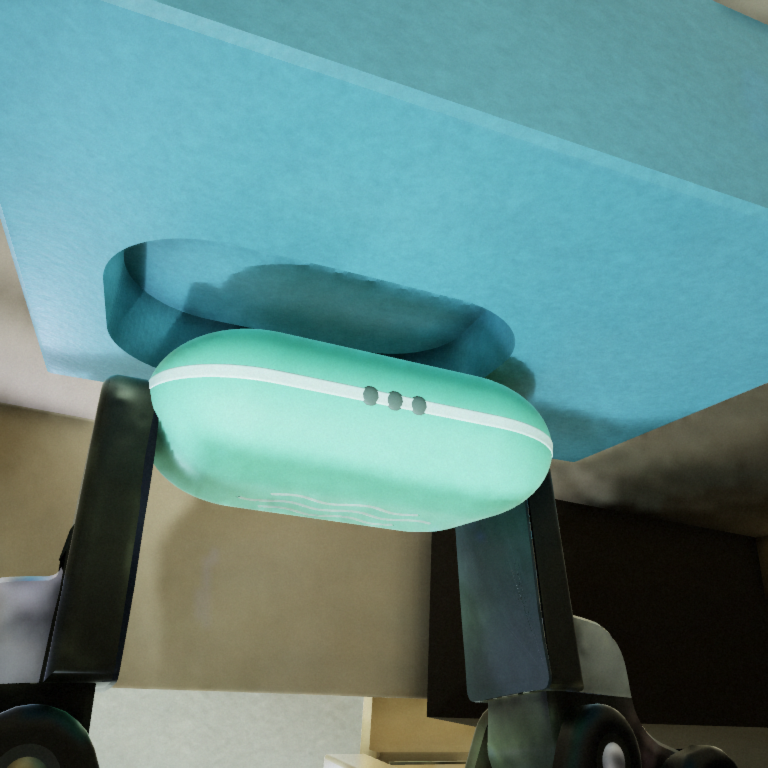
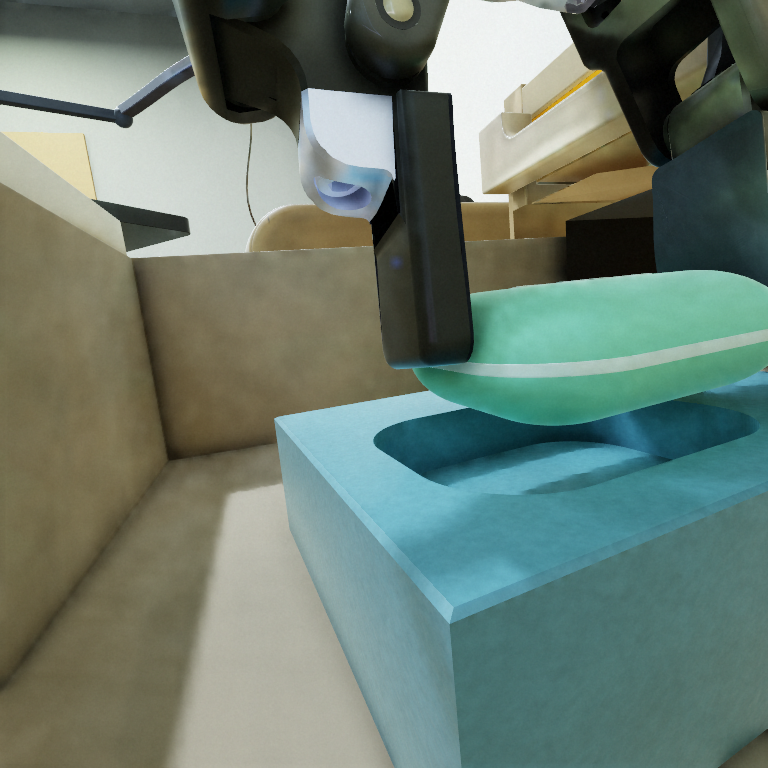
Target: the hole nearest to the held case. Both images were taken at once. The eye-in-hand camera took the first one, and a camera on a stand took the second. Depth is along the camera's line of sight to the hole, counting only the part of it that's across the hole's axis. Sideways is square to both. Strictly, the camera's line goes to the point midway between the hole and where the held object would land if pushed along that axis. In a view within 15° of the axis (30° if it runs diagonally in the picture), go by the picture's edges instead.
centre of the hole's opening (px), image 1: (308, 345)
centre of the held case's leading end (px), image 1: (351, 381)
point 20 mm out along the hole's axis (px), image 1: (295, 464)
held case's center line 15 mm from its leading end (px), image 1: (341, 470)
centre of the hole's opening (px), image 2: (548, 425)
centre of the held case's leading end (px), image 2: (582, 395)
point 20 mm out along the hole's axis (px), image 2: (543, 317)
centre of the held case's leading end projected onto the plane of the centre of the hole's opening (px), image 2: (582, 418)
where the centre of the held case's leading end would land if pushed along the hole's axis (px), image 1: (353, 356)
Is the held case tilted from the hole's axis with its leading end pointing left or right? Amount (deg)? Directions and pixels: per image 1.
right, 1°
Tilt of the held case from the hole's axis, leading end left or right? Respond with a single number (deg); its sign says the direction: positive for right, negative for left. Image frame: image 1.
1
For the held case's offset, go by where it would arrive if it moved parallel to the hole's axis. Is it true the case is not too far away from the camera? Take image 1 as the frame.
No
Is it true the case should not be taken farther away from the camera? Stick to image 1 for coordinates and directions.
Yes
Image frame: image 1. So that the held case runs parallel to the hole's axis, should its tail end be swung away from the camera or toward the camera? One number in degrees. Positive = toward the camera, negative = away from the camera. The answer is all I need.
1
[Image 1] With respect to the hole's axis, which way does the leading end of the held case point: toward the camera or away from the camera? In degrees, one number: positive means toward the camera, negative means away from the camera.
1
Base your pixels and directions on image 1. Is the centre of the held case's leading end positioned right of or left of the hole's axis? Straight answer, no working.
right
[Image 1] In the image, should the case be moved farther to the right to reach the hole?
No
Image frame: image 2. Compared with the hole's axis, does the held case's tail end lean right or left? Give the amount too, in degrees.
right, 1°
